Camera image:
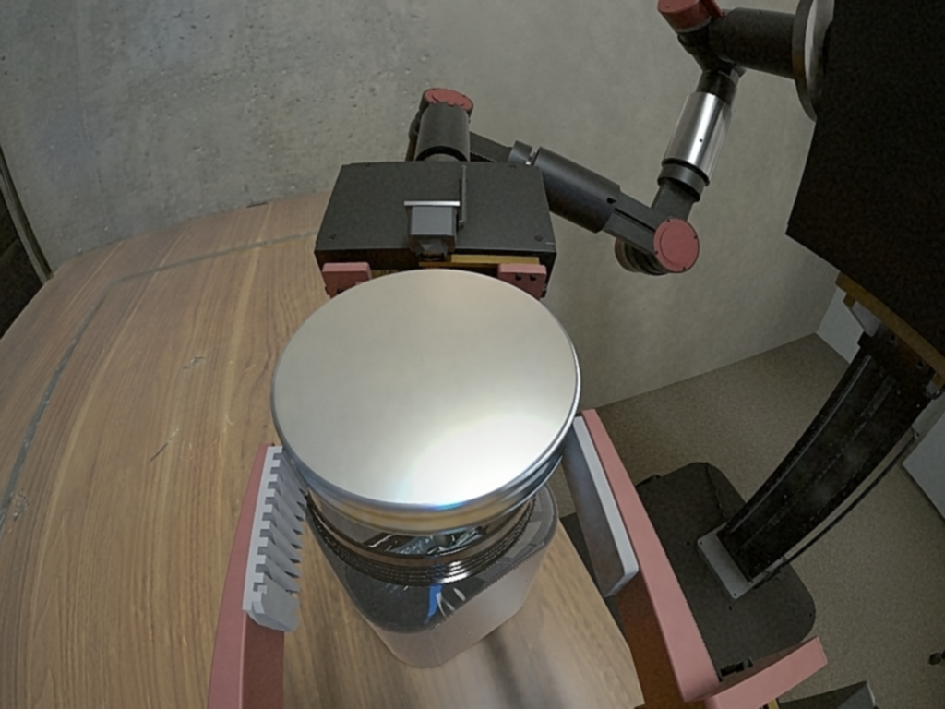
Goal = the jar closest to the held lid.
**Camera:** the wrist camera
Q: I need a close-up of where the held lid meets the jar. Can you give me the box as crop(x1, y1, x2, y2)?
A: crop(110, 199, 620, 709)
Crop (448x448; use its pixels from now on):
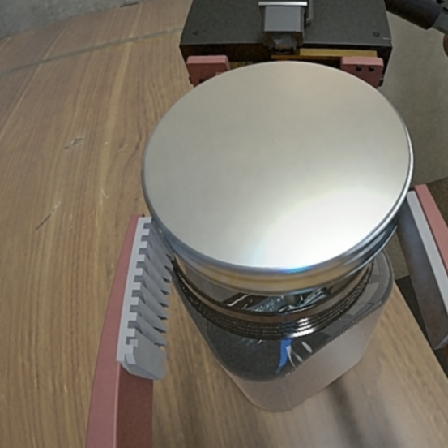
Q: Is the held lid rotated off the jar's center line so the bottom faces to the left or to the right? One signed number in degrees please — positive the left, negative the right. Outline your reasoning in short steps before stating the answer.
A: Bottom at (278, 174)
10 mm back along its center line: (275, 154)
If it were straight, that would be at (277, 151)
The difference has a component of 1.8 px to the left
At about 3.27 px/mm, that's 1.8 / 3.27 = 0.6 mm
Its upper end leans asin(0.6 / 10) = 3° that way, so its bottom points to the right
So: -3
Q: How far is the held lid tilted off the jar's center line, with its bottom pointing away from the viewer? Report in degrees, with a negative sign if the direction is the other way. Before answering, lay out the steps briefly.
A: Bottom at (278, 174)
10 mm back along its center line: (275, 154)
If it were straight, that would be at (277, 151)
The difference has a component of 2.6 px toward the viewer
At about 2.2 px/mm, that's 2.6 / 2.2 = 1.2 mm
Its upper end leans asin(1.2 / 10) = 7° that way, so its bottom points away from the viewer
So: 7
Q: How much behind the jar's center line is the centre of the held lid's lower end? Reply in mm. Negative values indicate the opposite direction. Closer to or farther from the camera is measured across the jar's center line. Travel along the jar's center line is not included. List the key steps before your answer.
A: Bottom at (278, 174), jar at (270, 216)
Gap along the axis ≈ 18.4 mm
Pushed straight on, it lands at (280, 210)
Its miss has a component of 5.1 px away from the viewer
Scale that way ≈ 2.17 px/mm
Offset = 5.1 / 2.17 = 2.4 mm
So: 2.4
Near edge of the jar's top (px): (278, 316)
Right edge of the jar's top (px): (374, 206)
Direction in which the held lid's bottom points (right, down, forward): [0.00, 0.69, 0.73]
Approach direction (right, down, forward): [-0.03, 0.77, 0.63]
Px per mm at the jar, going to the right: 2.8
